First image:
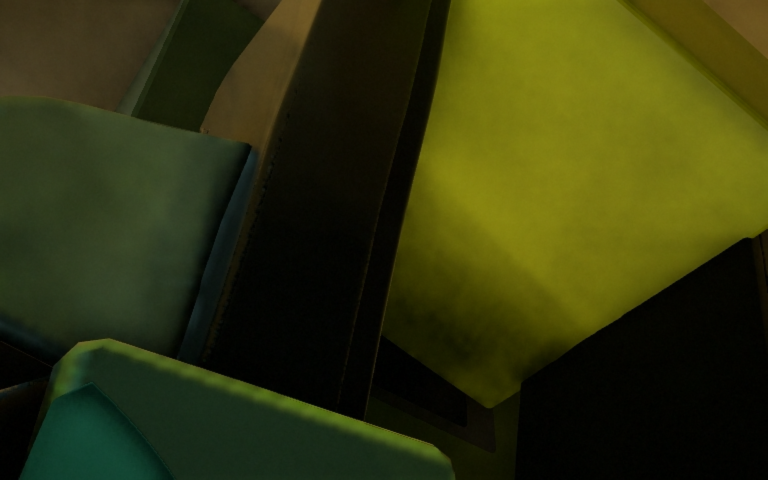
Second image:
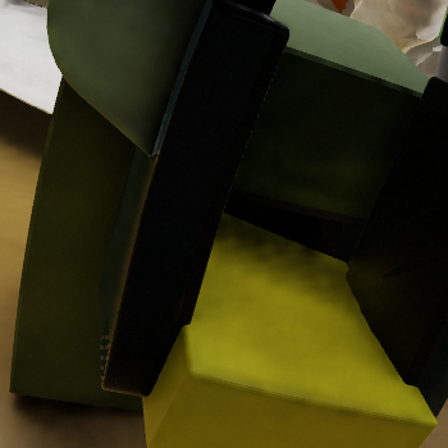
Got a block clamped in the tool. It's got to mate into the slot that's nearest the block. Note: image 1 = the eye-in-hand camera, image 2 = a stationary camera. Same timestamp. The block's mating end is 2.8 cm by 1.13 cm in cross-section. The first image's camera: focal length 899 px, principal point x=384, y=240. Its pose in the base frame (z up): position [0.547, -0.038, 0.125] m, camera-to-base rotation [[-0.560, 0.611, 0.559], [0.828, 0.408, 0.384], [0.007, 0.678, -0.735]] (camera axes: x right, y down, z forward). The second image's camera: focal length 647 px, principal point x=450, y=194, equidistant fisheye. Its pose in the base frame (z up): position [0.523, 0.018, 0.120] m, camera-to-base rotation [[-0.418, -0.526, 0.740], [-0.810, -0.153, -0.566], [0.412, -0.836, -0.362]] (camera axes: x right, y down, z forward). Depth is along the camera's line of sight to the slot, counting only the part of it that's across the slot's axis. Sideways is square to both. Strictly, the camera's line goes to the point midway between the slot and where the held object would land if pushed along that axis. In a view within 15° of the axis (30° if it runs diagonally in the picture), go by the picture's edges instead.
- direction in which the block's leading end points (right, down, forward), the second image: [-0.42, -0.46, 0.78]
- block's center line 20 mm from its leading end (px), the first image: x=534, y=128

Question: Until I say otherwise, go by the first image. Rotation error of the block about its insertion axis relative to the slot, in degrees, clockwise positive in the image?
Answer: +10

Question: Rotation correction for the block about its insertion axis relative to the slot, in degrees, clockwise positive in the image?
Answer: -10
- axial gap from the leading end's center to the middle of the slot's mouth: 5 mm
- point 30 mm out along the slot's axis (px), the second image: x=284, y=400

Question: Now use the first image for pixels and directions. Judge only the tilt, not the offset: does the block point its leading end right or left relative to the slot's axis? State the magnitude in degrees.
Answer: left, 3°

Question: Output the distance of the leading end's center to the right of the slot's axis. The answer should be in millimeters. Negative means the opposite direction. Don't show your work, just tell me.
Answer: 0

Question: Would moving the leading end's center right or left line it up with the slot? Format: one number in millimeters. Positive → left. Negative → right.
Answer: 0
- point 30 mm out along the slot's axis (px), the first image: x=570, y=66
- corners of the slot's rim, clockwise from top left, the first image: x=201, y=185, x=463, y=327, x=467, y=430, x=169, y=284
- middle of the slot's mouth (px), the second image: x=239, y=239
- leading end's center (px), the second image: x=244, y=260
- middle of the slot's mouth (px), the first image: x=334, y=308
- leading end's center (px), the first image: x=371, y=276

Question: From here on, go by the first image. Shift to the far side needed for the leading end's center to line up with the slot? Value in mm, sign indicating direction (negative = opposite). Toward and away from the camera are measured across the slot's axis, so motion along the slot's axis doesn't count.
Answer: 0
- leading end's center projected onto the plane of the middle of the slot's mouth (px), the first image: x=336, y=312
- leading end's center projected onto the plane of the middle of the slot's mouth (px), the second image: x=238, y=236
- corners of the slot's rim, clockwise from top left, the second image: x=151, y=179, x=346, y=223, x=314, y=288, x=129, y=255

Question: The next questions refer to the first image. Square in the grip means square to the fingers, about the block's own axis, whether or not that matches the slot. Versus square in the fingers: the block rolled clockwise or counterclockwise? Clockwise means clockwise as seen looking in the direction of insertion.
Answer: clockwise

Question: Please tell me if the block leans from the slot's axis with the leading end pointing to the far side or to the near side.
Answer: far side

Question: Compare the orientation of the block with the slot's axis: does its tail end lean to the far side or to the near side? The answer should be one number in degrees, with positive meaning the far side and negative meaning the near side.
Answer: -3
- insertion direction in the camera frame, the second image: [-0.40, -0.52, 0.75]
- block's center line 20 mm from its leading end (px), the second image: x=275, y=358
